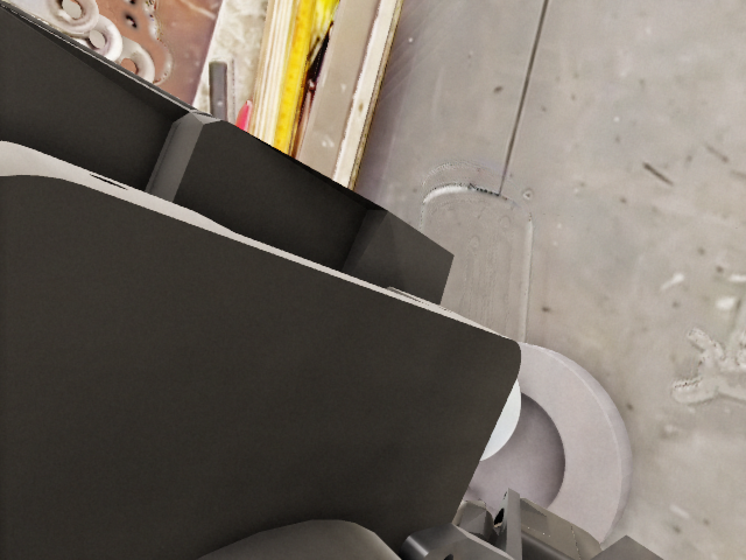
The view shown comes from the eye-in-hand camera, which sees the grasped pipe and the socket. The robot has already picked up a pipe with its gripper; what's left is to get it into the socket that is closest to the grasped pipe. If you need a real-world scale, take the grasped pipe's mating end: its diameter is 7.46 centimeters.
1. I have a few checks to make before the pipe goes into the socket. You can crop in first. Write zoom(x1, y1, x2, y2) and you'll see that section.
zoom(270, 200, 630, 560)
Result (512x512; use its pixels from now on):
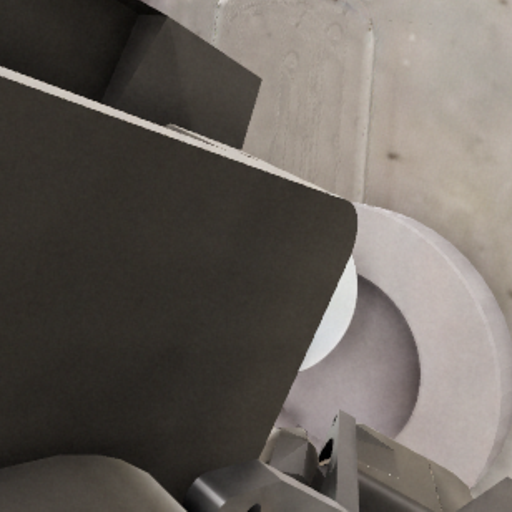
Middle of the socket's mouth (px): [324, 358]
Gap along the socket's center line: 8.5 mm
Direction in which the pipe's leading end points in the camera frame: [0.58, 0.23, 0.78]
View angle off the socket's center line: 24.2 degrees
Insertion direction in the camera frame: [0.61, 0.18, 0.77]
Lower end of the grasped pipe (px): [270, 283]
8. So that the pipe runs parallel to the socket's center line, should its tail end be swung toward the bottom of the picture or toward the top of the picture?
Down
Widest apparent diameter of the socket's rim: 199 px
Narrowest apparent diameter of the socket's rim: 170 px
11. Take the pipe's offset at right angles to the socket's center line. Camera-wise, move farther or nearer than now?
Nearer
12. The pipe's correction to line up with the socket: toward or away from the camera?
Toward
